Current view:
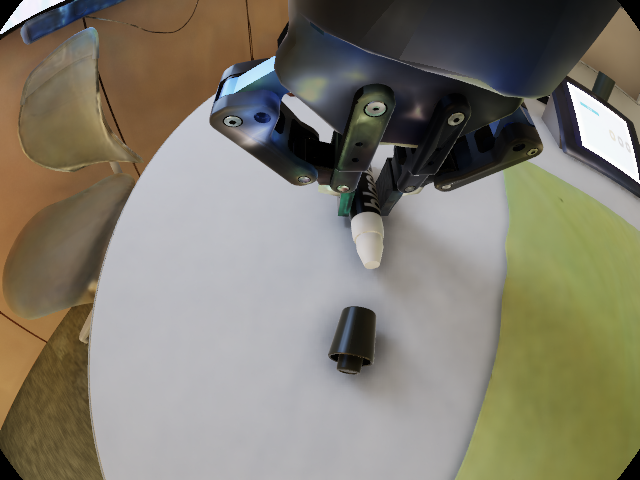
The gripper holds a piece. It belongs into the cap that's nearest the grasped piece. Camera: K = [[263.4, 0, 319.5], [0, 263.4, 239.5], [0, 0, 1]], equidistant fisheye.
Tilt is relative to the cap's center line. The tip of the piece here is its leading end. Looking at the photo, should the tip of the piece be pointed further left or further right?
It should be pointed further left.
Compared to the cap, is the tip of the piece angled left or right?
Right.
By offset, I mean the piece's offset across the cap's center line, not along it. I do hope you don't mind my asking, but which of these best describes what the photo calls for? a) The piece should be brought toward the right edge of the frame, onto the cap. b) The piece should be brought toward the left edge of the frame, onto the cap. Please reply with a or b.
b
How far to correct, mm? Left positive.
2.7 mm
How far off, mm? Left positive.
-2.7 mm
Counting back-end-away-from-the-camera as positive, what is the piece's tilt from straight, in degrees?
-4 degrees
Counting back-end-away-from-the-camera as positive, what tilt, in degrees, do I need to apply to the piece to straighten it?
4 degrees
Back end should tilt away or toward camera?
away
